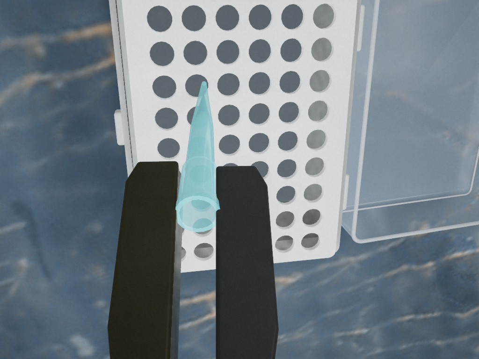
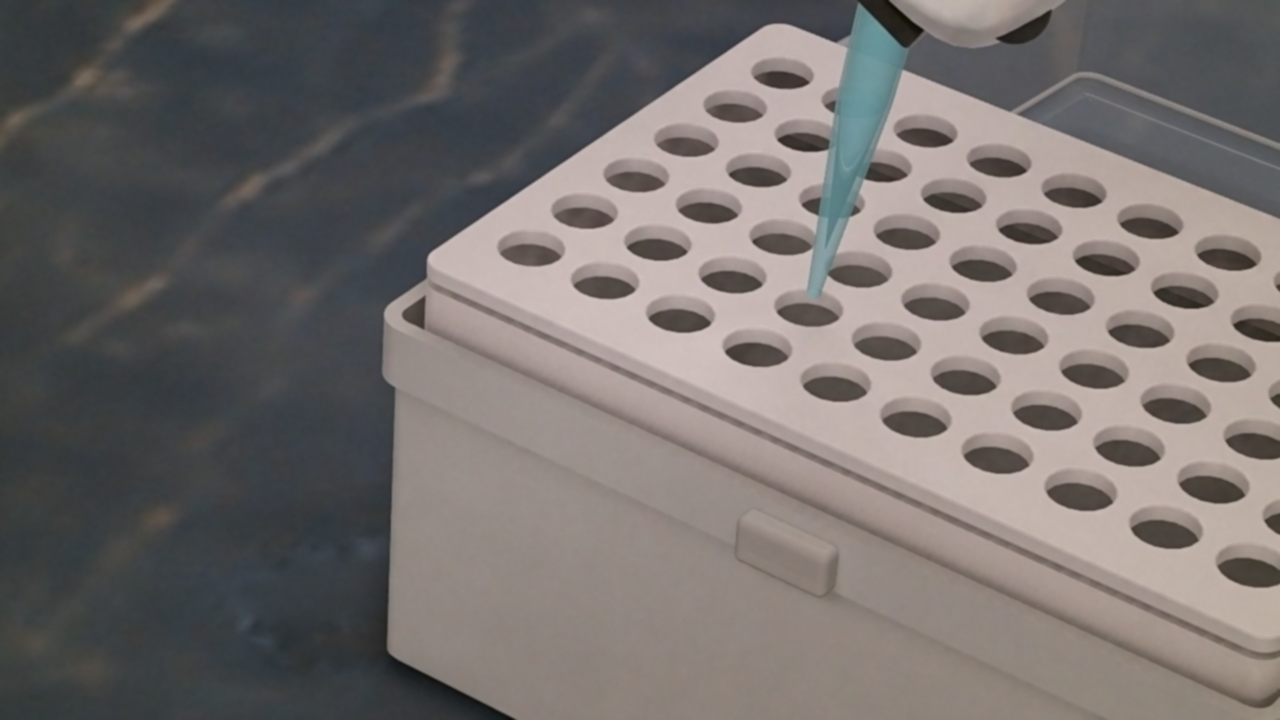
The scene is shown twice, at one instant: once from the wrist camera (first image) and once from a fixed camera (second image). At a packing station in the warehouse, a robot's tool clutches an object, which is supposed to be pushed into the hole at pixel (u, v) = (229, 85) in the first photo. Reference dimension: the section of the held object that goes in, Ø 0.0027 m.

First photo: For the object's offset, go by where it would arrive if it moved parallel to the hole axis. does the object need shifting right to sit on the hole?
yes
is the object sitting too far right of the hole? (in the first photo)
no
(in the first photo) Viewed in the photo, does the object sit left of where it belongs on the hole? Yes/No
Yes
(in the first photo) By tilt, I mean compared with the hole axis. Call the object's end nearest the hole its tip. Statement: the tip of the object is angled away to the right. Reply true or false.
true
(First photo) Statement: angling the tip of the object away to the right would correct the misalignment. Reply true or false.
false
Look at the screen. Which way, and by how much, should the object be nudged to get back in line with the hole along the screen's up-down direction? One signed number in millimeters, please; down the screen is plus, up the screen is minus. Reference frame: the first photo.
+1 mm
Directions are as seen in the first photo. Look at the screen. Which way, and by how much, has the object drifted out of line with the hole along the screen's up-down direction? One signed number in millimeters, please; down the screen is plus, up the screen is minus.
-1 mm
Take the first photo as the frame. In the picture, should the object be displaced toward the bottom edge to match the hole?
Yes
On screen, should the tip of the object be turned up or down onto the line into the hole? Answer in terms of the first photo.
down
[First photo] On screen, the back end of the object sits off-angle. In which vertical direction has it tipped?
Down
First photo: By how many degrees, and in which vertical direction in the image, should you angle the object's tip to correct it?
11° down
